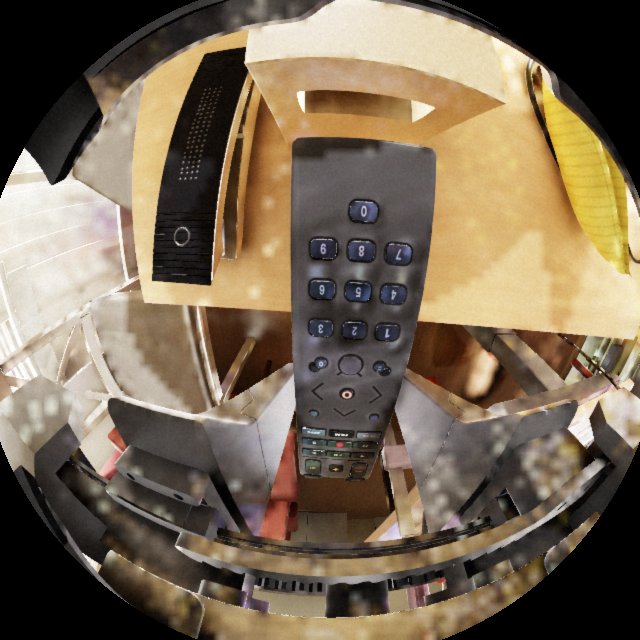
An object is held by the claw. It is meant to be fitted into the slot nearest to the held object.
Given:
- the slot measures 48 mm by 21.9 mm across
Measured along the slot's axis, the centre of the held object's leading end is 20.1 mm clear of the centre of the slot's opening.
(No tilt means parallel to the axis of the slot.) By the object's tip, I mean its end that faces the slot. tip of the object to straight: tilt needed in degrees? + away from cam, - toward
-1.5°
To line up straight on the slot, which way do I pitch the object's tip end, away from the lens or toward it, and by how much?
Toward the lens, 1.5°
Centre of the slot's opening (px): (364,105)
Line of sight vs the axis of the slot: 64.3 degrees
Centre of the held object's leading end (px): (364,145)
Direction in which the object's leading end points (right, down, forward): [0.03, -0.90, -0.43]
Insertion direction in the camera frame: [0.01, -0.89, -0.45]
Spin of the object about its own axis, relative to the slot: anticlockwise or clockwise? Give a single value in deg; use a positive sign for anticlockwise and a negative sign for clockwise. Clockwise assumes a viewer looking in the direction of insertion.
6.3
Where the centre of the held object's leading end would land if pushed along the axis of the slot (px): (363,94)
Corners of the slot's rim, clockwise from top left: (296,90), (437,106), (414,123), (300,113)
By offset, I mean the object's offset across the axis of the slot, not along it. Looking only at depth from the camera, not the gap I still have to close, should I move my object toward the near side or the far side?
Toward the far side.
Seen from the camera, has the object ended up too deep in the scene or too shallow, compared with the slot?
Too shallow
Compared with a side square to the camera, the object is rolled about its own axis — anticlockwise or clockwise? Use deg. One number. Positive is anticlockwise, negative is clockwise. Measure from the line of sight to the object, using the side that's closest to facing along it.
-3.9
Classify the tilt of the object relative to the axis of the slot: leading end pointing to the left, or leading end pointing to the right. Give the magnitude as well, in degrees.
0.9 degrees right
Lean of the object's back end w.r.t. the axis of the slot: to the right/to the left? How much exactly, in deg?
0.9 degrees left
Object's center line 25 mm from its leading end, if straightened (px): (362,216)
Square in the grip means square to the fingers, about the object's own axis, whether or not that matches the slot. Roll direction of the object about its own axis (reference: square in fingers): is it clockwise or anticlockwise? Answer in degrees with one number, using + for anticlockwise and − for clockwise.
3.6
